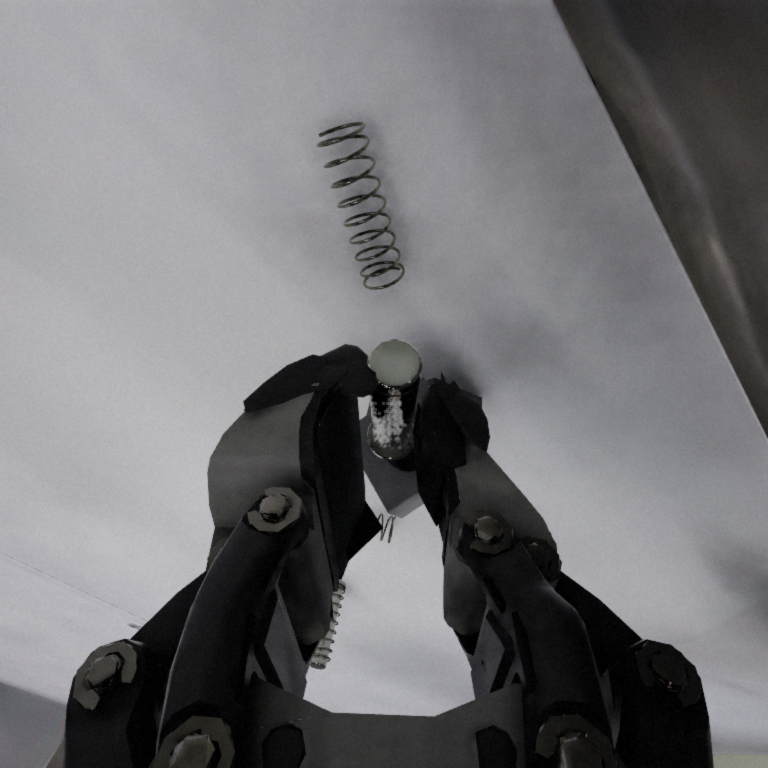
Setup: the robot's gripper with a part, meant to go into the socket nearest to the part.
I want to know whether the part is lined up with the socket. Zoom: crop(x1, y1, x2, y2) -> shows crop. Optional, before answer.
crop(260, 280, 520, 540)
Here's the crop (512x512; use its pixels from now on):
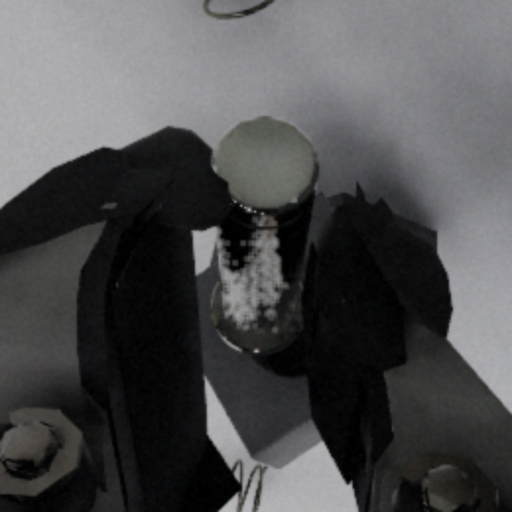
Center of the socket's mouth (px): (294, 322)
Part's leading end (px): (258, 309)
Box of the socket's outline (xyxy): [241, 270, 348, 377]
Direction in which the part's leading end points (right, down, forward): [0.00, 0.38, 0.93]
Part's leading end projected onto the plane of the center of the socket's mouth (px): (287, 336)
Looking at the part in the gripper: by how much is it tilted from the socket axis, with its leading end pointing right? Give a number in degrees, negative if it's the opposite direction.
-16
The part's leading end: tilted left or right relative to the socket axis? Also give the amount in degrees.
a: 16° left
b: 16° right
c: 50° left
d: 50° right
a
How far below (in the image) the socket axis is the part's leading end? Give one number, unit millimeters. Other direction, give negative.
2.5
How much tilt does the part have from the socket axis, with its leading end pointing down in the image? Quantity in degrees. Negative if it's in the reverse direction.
0
